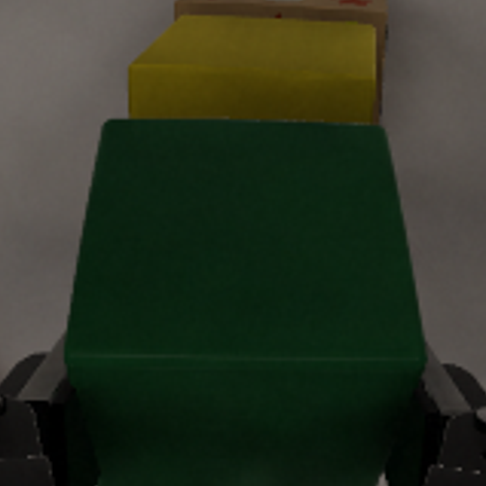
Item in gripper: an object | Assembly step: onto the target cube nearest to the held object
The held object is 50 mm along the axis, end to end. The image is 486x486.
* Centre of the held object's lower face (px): x=240, y=213
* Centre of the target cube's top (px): x=245, y=185
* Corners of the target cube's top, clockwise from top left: x=124, y=63, x=377, y=77, x=356, y=299, x=134, y=279
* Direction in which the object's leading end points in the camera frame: [-0.01, -0.79, 0.62]
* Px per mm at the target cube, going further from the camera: 4.4
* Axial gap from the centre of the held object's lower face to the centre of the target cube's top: 13.0 mm
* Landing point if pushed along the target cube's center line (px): x=249, y=186
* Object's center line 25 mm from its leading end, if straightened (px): x=218, y=278
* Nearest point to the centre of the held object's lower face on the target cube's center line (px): x=236, y=212
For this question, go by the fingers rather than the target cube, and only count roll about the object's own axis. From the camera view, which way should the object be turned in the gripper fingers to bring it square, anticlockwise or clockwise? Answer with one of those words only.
anticlockwise
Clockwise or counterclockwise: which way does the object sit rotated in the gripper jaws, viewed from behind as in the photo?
Clockwise
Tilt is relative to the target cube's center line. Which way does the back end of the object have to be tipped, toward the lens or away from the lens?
Toward the lens
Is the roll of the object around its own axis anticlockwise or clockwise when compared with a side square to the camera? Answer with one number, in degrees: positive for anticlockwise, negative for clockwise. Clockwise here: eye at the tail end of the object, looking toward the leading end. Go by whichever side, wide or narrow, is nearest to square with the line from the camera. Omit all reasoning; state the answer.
-2
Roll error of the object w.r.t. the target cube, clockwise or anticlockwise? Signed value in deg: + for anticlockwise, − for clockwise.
-3
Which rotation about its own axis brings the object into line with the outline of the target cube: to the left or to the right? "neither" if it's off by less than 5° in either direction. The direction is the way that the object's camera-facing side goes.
neither
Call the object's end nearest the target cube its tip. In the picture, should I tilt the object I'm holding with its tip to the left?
No
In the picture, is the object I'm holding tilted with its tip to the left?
Yes
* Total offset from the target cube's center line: 0.8 mm
